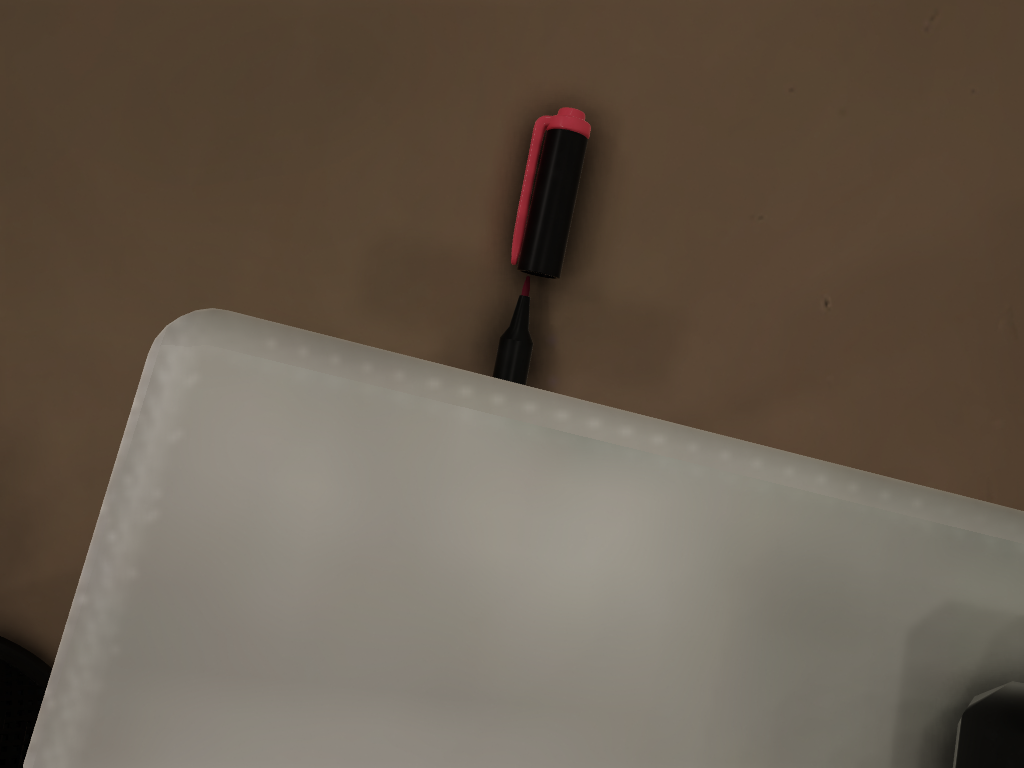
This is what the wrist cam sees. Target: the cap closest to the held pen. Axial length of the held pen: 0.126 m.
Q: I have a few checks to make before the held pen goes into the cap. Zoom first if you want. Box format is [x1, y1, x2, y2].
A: [460, 240, 620, 400]
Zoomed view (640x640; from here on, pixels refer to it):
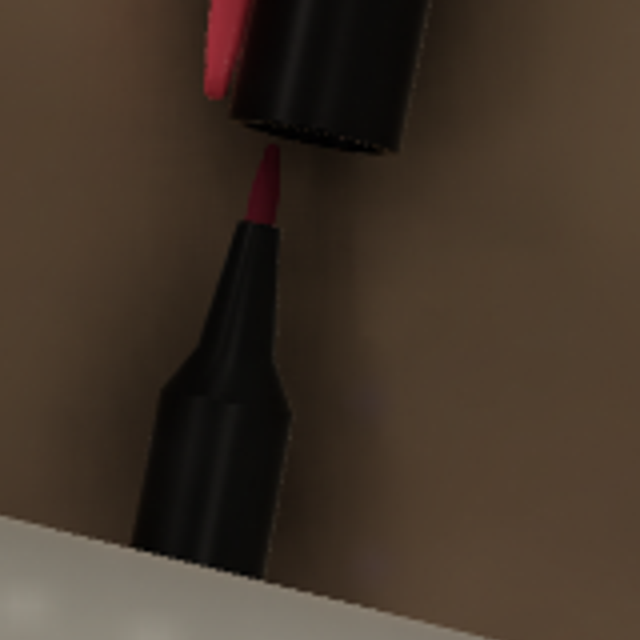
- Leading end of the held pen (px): (274, 142)
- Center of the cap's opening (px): (313, 138)
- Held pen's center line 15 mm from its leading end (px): (229, 388)
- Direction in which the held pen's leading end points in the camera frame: [0.18, -0.98, -0.05]
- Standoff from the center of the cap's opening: 0.001 m
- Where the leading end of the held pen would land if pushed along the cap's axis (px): (276, 133)
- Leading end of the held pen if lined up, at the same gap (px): (311, 148)

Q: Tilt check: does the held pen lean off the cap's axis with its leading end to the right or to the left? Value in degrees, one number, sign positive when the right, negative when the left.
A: -1.3

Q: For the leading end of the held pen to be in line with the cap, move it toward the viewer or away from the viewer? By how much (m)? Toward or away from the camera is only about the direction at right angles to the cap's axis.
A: Unclear from this view: probably between 0.006 m toward and 0.006 m away. I'd look again from closer, or from another side.

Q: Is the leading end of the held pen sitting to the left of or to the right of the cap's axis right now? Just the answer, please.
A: Left
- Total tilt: 1.4°
